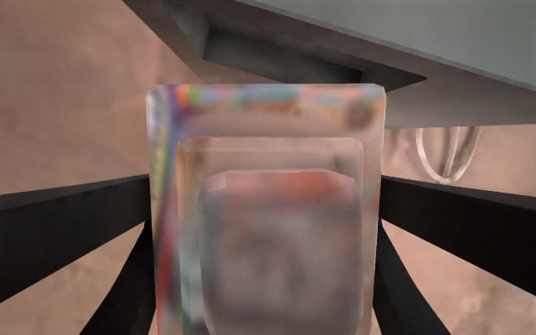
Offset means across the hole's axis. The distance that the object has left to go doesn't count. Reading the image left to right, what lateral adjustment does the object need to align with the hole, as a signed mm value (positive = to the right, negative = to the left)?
+4.0 mm

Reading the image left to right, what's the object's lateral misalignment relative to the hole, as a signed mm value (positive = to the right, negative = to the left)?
-4.0 mm

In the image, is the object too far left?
Yes

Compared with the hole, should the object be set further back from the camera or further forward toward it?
Further forward

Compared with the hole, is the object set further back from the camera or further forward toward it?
Further back

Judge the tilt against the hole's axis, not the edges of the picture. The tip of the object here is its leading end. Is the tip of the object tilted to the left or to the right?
The tip is tilted to the left.

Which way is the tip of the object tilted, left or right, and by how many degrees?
Left, 15.6 degrees
